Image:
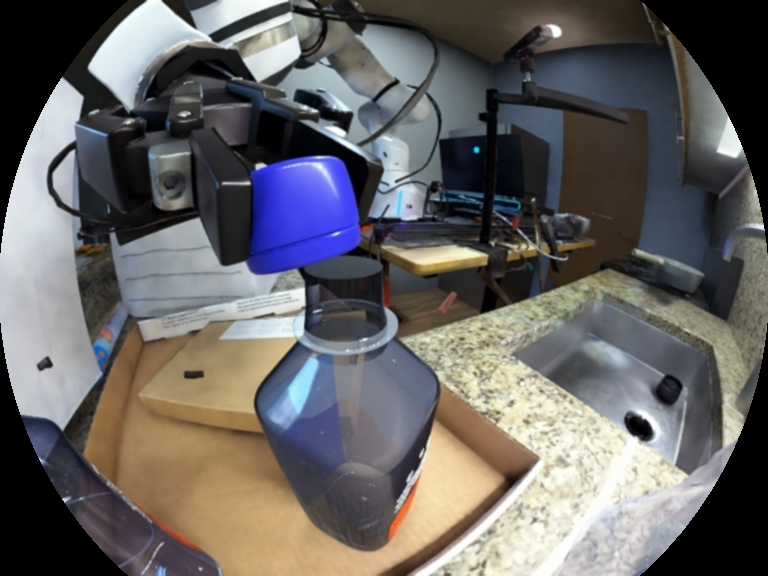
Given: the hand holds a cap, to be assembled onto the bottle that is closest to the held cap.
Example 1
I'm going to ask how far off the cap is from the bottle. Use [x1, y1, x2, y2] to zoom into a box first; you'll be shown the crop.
[170, 110, 420, 360]
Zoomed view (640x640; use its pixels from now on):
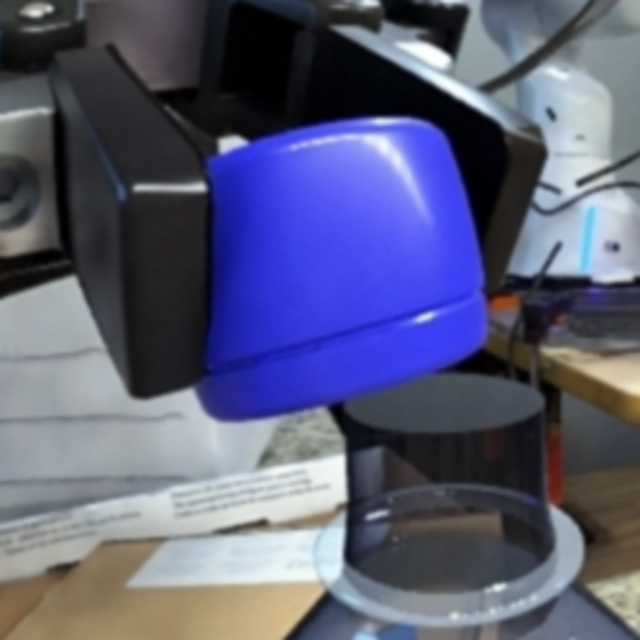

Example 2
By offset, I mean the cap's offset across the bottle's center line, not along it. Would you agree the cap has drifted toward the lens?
Yes

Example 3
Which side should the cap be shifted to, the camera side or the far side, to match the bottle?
The far side, 7.6 mm.

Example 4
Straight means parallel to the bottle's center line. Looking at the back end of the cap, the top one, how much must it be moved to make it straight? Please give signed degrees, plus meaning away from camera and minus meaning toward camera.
-5°

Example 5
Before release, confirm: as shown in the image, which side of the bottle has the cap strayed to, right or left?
Left

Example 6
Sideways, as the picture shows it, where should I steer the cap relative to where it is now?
Further right
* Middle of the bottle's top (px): (444, 398)
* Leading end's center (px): (346, 373)
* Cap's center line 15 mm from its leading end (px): (310, 225)
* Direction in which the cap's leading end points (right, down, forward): [0.19, 0.93, 0.33]
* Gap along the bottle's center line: 5.3 mm
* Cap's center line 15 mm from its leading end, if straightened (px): (340, 220)
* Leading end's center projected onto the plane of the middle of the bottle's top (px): (349, 424)
